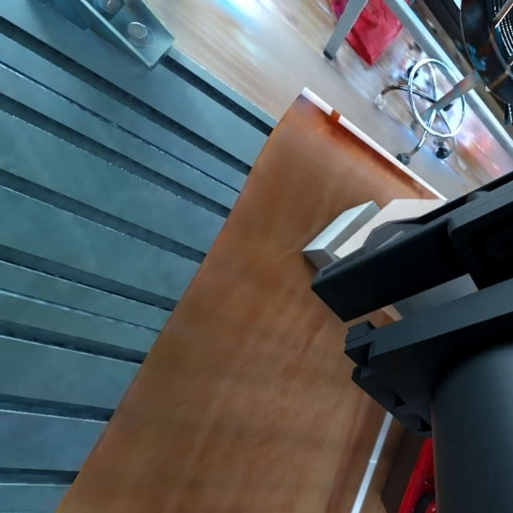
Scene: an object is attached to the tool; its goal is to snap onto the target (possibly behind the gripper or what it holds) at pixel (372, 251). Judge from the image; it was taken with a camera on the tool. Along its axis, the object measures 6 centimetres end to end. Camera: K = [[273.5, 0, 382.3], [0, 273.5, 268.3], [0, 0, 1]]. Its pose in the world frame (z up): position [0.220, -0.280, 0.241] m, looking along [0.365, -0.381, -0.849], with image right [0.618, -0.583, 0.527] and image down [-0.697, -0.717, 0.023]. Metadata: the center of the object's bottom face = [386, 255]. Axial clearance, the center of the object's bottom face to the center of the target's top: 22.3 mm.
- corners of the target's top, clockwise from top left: [322, 248], [373, 199], [412, 253], [370, 303]
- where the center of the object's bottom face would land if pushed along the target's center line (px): [372, 256]
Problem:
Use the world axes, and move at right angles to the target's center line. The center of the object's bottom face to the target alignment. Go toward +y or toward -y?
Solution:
+y
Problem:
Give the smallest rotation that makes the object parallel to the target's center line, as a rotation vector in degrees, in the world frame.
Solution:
[-5, 12, 0]
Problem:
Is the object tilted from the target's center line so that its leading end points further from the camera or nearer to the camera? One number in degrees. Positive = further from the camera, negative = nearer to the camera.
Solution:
6
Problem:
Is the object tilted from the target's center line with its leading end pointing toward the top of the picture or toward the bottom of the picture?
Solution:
up
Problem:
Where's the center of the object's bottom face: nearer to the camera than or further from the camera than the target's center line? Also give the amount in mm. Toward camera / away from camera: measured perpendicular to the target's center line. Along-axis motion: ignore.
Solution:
0 mm
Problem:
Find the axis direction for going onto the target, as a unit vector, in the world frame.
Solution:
[0.00, 0.00, -1.00]
